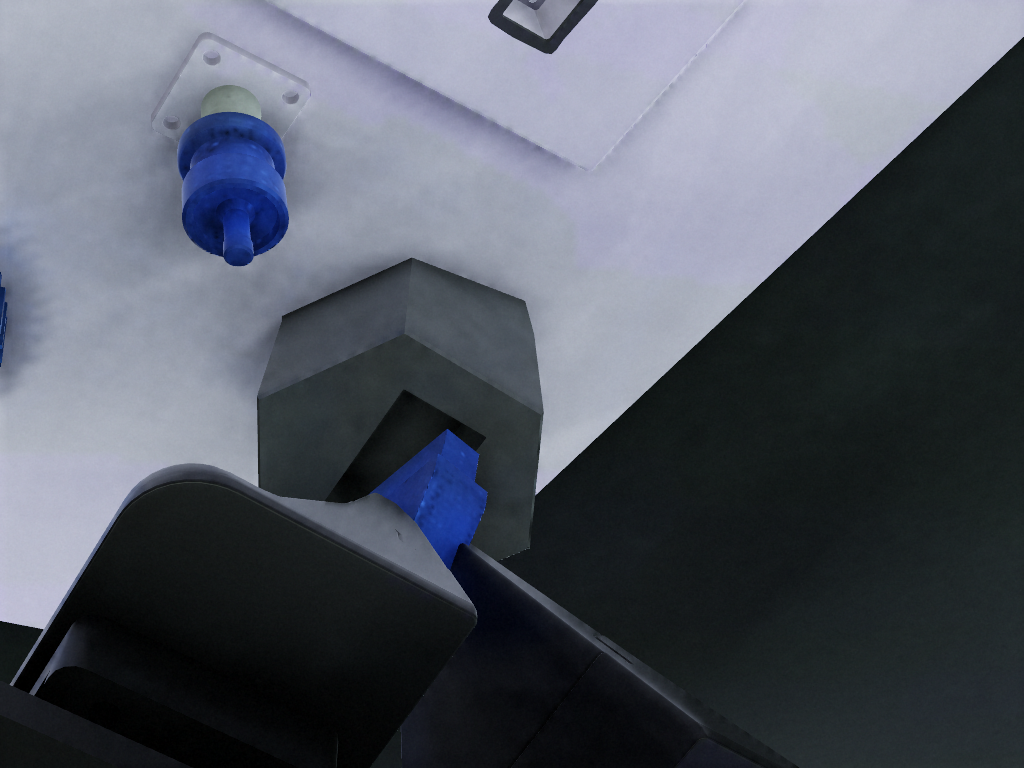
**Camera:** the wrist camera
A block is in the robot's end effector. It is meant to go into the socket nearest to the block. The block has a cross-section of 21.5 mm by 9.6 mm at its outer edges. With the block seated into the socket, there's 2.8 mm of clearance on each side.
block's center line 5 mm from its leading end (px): [417, 496]

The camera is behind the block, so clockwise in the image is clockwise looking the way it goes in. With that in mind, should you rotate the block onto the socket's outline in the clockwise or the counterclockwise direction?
Rotate it in the counterclockwise direction.
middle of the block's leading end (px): [421, 475]

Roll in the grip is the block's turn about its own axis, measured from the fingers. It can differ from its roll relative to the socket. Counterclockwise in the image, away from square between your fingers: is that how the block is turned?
No

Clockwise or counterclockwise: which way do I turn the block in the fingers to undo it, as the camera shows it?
counterclockwise

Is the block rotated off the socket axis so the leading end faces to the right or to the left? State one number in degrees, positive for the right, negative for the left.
5

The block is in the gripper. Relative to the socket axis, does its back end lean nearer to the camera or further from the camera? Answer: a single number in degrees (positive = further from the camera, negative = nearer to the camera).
8

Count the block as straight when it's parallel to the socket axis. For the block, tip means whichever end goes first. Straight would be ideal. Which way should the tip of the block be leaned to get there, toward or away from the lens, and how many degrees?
Away from the lens, 8°
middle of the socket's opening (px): [398, 476]
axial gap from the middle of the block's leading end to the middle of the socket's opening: 5.9 mm
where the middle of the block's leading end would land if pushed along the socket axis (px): [423, 455]

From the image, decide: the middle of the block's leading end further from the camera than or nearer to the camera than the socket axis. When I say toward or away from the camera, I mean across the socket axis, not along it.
nearer

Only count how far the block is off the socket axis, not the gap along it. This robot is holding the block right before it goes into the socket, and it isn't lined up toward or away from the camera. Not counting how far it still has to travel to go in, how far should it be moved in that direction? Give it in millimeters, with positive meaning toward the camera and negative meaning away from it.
-4.1 mm

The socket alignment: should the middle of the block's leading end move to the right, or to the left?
left

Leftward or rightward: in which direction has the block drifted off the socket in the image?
Rightward
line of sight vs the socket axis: 31 degrees
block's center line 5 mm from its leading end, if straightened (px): [420, 493]
